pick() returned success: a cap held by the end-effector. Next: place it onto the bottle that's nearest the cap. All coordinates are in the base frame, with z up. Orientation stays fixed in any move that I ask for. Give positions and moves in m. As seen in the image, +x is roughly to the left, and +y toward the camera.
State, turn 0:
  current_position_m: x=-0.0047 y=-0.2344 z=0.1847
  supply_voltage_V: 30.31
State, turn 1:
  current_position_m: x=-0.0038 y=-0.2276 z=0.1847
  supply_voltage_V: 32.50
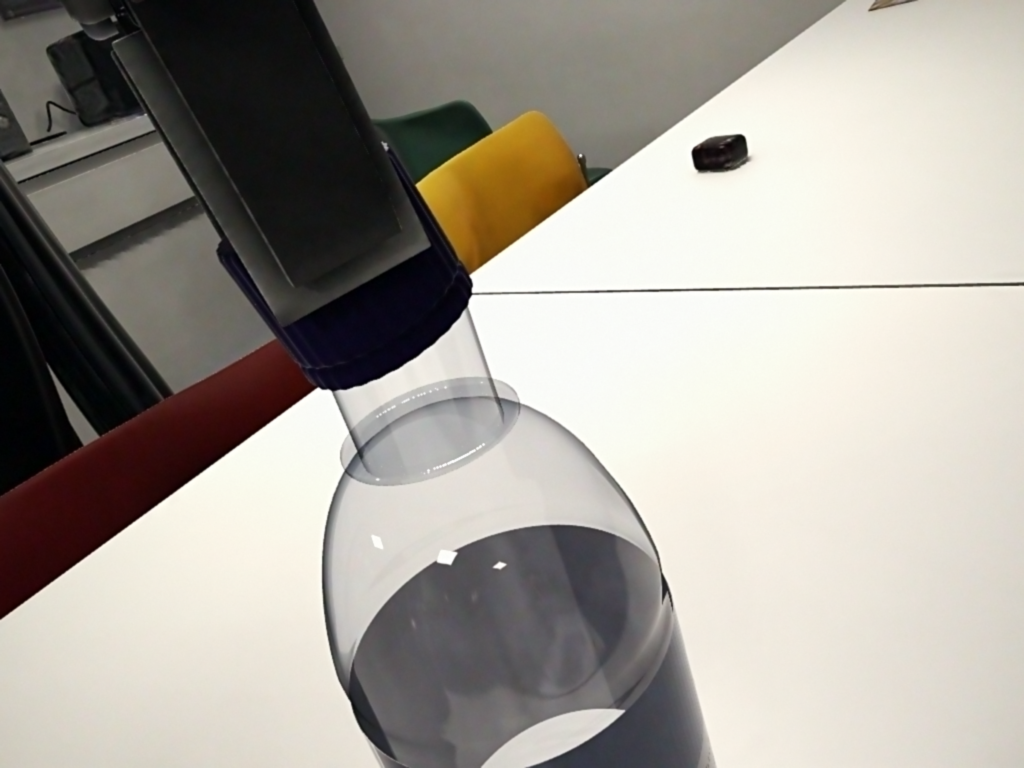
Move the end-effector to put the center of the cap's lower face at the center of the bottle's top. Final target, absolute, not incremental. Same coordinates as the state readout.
x=-0.0040 y=-0.2269 z=0.1676

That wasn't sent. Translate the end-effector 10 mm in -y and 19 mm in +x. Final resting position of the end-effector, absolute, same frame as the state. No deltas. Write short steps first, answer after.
Now at x=-0.0038 y=-0.2276 z=0.1847
Move by x=0.0190 y=-0.0100 z=0.0000
x: -0.0038 + 0.0190 = 0.0152
y: -0.2276 - 0.0100 = -0.2376
z: 0.1847 + 0.0000 = 0.1847
Answer: x=0.0152 y=-0.2376 z=0.1847

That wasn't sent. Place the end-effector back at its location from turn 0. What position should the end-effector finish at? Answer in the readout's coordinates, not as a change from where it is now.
x=-0.0047 y=-0.2344 z=0.1847
